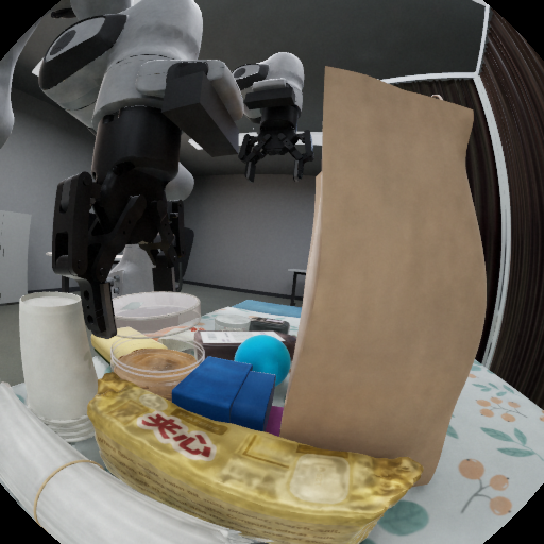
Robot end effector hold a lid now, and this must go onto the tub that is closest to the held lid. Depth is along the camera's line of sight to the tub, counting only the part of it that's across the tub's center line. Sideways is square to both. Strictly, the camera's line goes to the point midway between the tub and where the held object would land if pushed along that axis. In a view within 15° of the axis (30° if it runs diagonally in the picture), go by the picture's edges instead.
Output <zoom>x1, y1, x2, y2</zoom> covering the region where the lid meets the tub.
<zoom>60, 240, 230, 410</zoom>
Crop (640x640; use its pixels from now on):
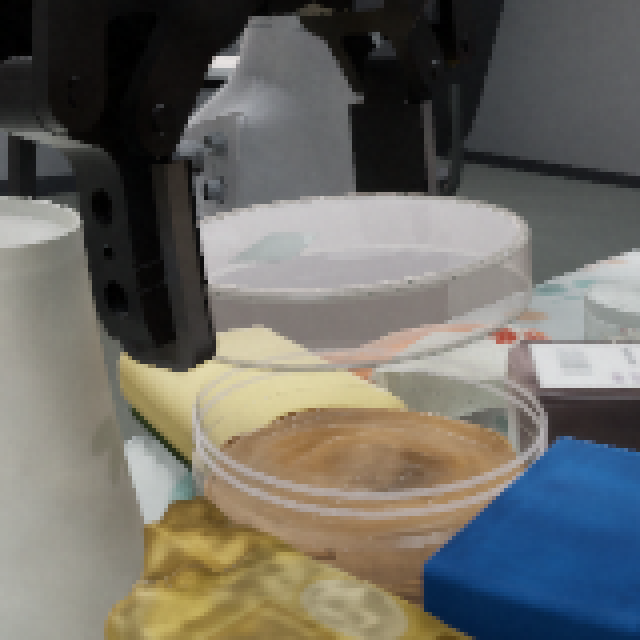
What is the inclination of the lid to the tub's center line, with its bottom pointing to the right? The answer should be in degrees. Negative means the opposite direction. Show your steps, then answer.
Bottom at [346, 298]
10 mm back along its center line: [342, 254]
If it were straight, that would be at [347, 253]
The difference has a component of 5.1 px to the left
At about 4.51 px/mm, that's 5.1 / 4.51 = 1.1 mm
Its top leans asin(1.1 / 10) = 6° that way, so its bottom points to the right
Final answer: +6
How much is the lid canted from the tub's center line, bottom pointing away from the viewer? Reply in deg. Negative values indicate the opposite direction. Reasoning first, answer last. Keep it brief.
If it were straight, the lid would be seen about 74° from end-on
It's seen about 73° from end-on
Its top leans 74 - 73 = 1° toward the viewer, so its bottom points away from the viewer
Final answer: +1
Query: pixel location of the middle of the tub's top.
[369, 408]
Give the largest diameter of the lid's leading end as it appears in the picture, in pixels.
373
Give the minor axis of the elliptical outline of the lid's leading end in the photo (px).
121
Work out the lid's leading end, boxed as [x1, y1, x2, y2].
[161, 248, 532, 372]
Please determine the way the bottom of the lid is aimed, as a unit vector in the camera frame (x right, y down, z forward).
[-0.01, 0.99, 0.12]
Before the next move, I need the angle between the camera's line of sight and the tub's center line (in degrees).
67
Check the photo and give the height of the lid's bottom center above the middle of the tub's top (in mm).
24.2
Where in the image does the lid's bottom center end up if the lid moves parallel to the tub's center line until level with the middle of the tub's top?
[348, 402]
